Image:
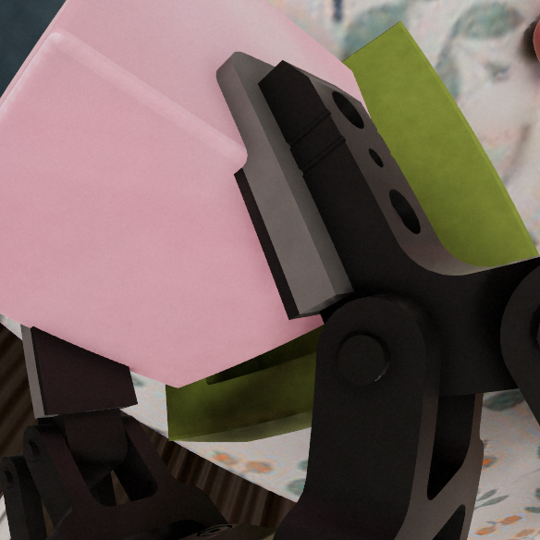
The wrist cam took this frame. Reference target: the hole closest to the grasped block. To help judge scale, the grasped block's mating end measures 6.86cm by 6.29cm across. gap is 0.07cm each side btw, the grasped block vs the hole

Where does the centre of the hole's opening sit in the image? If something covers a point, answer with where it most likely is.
(291, 246)

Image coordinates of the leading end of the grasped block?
(274, 232)

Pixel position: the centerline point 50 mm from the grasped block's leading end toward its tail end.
(97, 128)

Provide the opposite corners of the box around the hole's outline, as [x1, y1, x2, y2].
[188, 102, 443, 385]

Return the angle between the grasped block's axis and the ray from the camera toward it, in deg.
55°

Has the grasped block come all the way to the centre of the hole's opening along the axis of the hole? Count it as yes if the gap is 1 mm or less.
No

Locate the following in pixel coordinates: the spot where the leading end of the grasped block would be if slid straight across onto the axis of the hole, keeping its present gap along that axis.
(250, 223)

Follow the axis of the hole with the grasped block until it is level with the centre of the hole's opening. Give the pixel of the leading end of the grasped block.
(313, 254)

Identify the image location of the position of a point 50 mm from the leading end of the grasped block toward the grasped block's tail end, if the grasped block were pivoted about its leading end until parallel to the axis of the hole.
(123, 139)

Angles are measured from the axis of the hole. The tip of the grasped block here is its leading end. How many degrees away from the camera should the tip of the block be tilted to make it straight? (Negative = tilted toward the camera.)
17°

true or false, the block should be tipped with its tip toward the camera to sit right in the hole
false

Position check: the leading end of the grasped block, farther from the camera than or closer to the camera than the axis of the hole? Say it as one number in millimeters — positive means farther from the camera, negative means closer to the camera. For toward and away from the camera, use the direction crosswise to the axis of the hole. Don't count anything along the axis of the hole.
-8.0

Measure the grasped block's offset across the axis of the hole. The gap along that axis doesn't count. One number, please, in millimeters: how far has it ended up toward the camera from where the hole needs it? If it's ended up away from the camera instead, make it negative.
+8.0 mm
